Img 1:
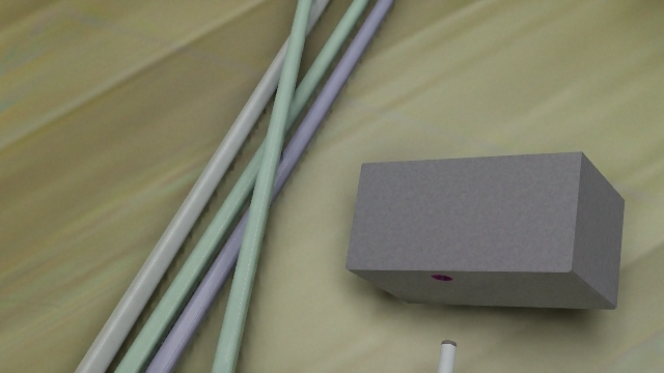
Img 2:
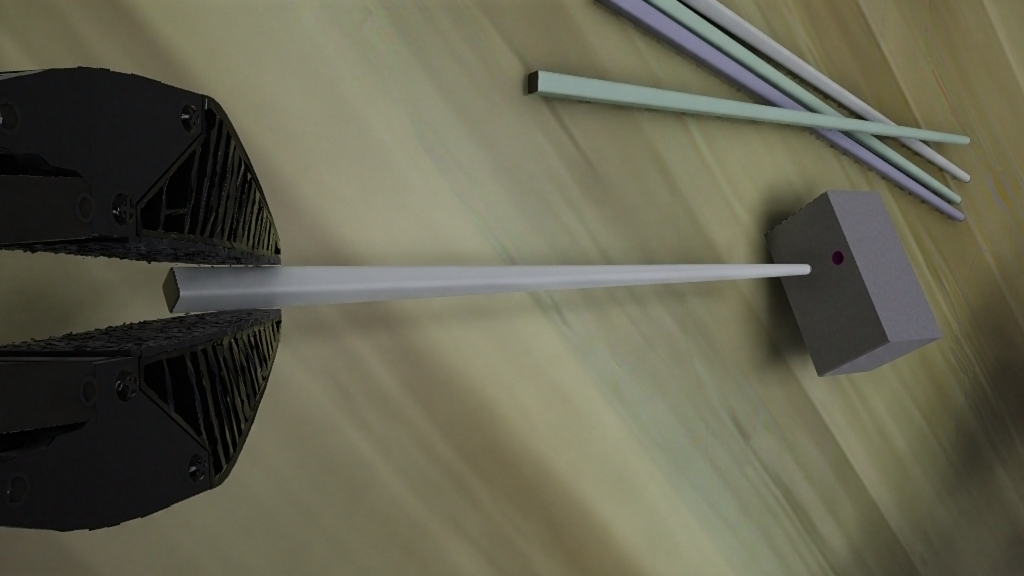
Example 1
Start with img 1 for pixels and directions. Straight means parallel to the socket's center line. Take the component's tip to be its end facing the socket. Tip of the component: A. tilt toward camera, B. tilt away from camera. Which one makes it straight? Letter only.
A

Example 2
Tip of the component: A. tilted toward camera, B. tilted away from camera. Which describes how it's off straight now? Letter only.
B

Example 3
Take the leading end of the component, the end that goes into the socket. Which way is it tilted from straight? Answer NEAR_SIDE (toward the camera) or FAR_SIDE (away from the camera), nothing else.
FAR_SIDE

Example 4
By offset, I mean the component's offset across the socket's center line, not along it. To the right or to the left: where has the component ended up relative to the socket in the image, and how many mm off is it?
To the right, 4.0 mm

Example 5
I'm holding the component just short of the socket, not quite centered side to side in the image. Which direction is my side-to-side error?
Rightward.

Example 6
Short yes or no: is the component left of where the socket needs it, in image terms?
No
